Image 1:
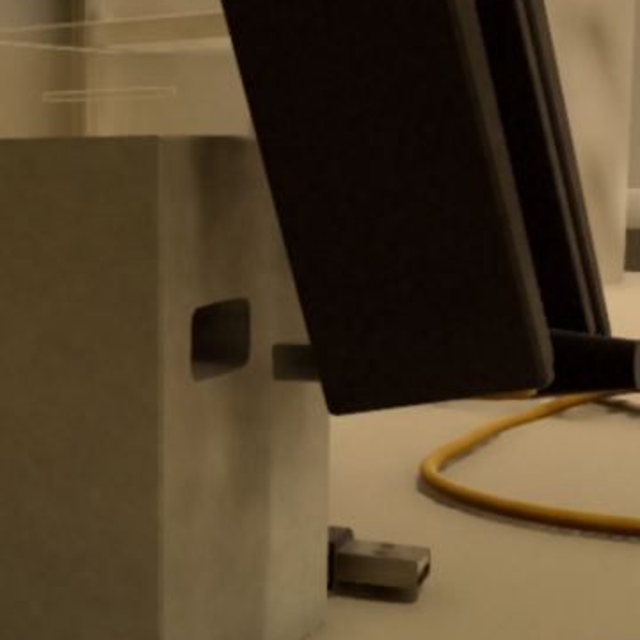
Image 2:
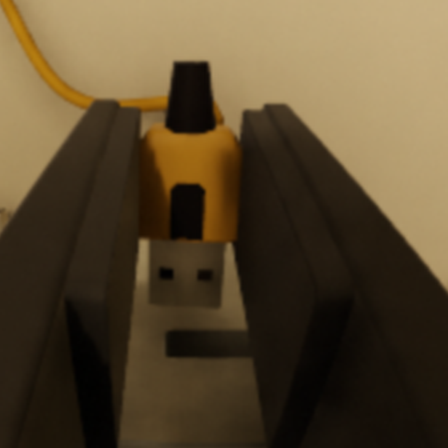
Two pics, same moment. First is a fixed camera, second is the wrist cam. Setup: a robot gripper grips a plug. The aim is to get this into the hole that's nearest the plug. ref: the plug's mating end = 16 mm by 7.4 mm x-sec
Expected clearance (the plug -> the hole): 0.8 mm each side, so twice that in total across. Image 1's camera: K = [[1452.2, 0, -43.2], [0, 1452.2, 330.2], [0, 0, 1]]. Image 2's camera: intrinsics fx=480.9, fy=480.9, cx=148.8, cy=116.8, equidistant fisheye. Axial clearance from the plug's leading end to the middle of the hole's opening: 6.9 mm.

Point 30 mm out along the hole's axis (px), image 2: (219, 169)
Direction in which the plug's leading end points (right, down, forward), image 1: [-0.81, -0.01, 0.59]
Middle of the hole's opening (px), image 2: (215, 343)

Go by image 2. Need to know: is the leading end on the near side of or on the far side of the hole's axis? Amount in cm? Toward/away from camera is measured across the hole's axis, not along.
Far side, 0.26 cm

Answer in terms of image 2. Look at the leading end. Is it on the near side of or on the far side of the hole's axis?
Far side

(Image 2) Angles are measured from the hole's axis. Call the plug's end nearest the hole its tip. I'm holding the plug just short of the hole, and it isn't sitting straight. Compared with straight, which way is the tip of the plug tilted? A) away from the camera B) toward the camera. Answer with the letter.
A

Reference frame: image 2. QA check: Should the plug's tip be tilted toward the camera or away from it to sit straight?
The tip should be tilted 3° toward the camera.
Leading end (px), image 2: (185, 300)

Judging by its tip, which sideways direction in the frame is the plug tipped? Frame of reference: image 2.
Left

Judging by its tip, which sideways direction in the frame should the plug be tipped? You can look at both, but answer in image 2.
Right

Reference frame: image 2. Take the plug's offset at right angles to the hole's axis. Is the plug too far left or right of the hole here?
left
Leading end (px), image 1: (292, 358)
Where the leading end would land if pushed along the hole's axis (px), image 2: (185, 334)
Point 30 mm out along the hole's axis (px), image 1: (475, 353)
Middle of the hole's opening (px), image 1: (221, 338)
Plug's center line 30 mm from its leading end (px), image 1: (549, 363)
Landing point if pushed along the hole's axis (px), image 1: (238, 354)
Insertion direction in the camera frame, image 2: [0.02, 0.99, 0.11]

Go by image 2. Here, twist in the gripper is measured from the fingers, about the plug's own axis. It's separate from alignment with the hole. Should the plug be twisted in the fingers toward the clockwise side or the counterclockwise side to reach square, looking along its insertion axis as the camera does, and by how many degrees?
the counterclockwise side, 6 degrees

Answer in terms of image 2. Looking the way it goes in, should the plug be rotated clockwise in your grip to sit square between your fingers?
No

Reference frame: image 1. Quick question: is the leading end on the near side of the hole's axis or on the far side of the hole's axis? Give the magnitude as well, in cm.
Far side, 0.56 cm

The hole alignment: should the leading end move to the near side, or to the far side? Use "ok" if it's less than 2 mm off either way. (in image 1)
Near side
